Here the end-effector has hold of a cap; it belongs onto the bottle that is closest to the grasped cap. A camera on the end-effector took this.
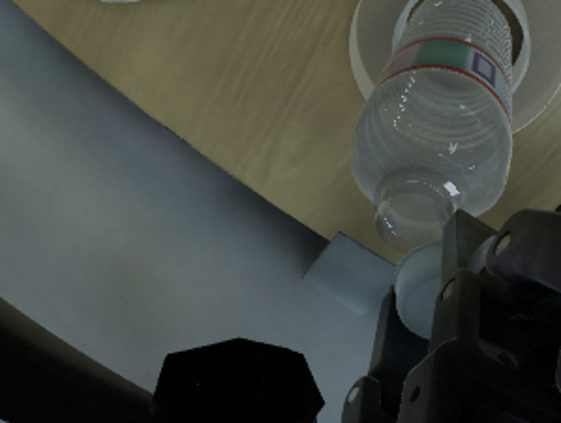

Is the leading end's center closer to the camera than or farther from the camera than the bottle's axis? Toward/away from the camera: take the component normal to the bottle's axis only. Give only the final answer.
closer
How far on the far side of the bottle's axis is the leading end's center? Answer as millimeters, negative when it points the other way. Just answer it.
-3
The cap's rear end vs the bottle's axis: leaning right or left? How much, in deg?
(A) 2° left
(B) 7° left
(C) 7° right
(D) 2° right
C
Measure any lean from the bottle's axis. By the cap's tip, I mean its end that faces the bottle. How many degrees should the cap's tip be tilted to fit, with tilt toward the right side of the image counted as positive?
7°
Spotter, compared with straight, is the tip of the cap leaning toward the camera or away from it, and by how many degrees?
Away from the camera, 8°
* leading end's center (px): (445, 281)
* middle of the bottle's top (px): (412, 226)
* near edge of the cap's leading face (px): (454, 239)
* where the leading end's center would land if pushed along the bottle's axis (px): (453, 225)
